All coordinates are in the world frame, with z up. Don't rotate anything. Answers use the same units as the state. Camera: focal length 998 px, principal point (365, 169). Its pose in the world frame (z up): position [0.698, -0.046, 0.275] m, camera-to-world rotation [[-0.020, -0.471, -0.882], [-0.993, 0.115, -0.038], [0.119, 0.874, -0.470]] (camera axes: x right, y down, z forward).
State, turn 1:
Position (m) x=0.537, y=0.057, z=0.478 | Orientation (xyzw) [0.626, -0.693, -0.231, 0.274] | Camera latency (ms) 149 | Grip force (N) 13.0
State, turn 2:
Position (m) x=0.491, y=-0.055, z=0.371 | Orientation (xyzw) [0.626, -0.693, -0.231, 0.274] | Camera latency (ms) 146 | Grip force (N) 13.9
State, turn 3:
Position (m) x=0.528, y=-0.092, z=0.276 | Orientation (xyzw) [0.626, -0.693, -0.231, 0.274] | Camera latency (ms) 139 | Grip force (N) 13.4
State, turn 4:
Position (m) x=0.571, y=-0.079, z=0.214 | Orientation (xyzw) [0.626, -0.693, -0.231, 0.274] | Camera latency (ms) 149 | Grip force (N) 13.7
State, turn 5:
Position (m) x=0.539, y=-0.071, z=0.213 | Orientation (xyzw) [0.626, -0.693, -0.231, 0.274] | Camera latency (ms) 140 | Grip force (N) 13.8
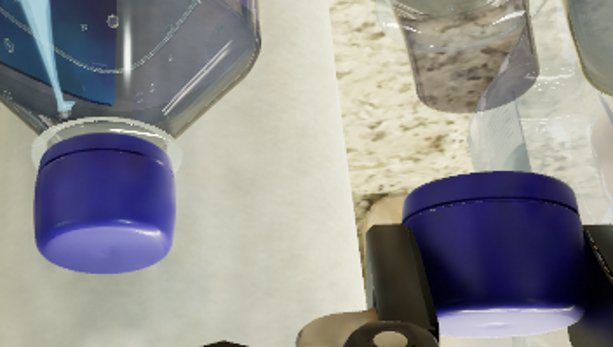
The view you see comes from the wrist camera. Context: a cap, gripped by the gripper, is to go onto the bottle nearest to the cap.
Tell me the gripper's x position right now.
0.539 m
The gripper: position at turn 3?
x=0.528, y=-0.092, z=0.276
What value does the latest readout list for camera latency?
140 ms
